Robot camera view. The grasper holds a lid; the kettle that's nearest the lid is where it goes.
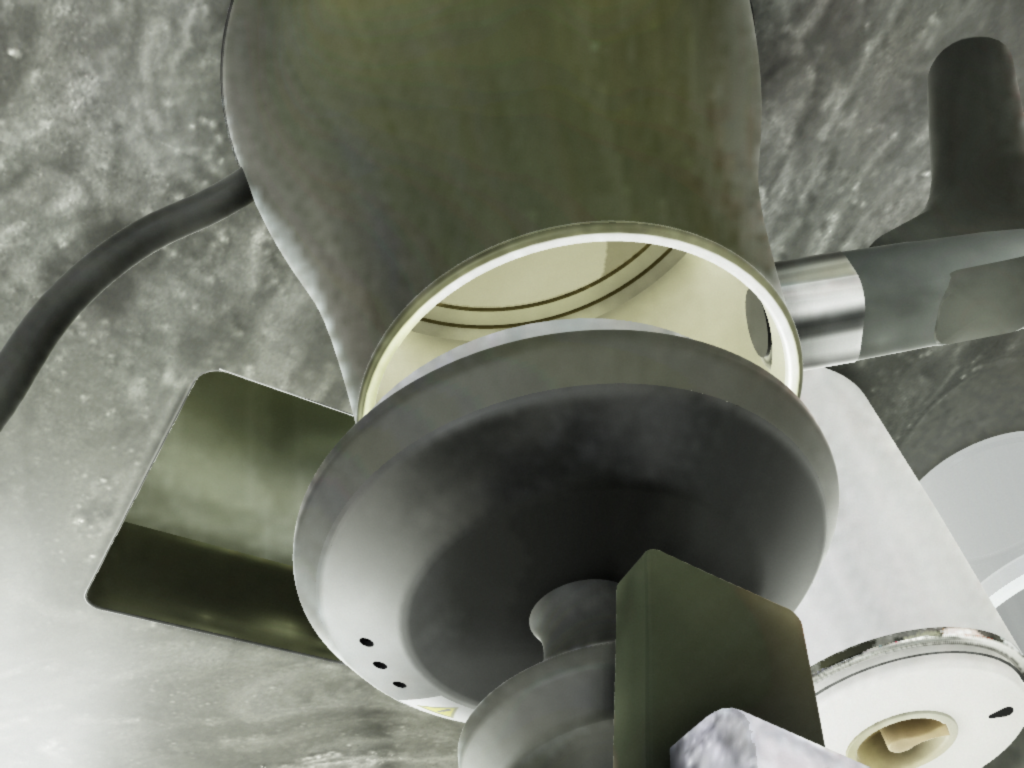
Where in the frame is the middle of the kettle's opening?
[584, 423]

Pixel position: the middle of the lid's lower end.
[557, 496]

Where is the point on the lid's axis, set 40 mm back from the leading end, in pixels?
[608, 726]

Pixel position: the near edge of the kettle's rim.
[543, 250]

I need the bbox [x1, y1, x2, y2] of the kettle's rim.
[373, 244, 787, 561]

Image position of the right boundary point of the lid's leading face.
[774, 443]

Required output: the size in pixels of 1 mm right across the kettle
5.5

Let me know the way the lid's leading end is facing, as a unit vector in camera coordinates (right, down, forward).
[-0.12, -0.63, 0.77]

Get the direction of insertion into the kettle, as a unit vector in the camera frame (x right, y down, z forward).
[-0.13, -0.63, 0.76]

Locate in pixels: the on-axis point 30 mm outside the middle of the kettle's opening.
[619, 550]

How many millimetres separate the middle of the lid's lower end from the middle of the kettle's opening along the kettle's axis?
24 mm

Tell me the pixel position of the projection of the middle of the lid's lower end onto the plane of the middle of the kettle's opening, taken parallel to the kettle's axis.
[534, 396]

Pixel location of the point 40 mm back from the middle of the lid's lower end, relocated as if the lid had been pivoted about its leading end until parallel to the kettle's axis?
[610, 727]

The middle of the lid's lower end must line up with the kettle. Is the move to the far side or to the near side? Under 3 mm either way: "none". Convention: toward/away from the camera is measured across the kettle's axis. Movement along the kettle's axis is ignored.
far side

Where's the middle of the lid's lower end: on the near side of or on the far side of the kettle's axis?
near side

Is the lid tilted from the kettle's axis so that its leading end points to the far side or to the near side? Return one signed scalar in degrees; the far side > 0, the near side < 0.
0

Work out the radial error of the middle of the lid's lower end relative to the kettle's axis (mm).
12 mm
